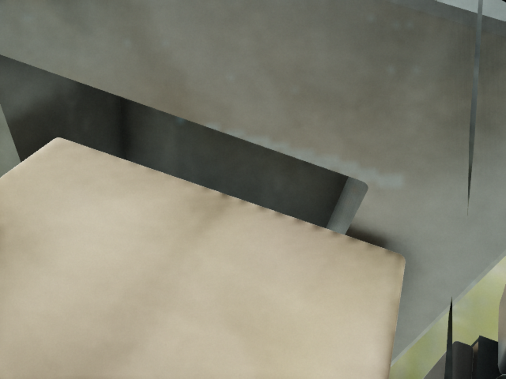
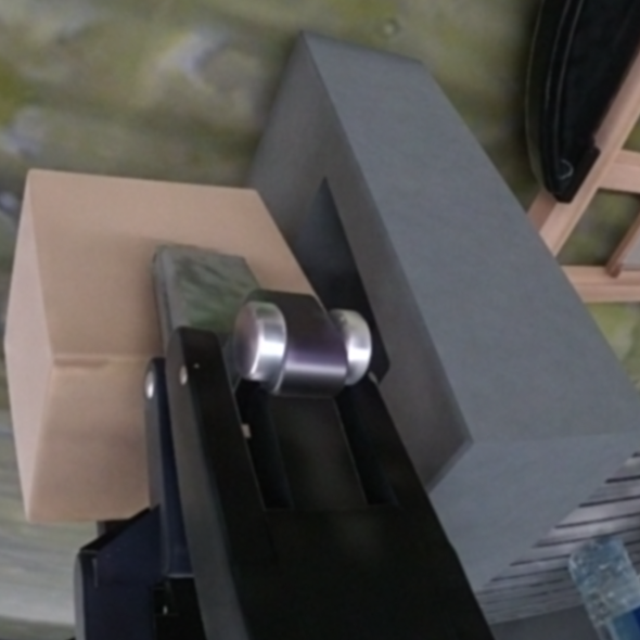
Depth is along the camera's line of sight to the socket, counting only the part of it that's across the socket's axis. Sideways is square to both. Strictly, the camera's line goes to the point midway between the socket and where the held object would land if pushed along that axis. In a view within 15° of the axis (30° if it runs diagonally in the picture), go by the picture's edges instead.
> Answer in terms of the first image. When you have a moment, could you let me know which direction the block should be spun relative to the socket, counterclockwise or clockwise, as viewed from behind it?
Clockwise

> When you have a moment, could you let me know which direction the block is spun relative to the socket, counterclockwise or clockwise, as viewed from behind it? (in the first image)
Counterclockwise

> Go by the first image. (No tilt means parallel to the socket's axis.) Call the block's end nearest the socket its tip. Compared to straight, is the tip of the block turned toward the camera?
No

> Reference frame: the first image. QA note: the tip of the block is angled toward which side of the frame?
Right

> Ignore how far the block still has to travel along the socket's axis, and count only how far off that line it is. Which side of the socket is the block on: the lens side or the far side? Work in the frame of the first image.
the far side

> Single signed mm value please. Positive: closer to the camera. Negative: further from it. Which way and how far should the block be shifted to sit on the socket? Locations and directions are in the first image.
6.8

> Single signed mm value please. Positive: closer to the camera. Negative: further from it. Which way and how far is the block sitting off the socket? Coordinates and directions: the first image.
-6.8

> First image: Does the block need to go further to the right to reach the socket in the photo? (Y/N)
N
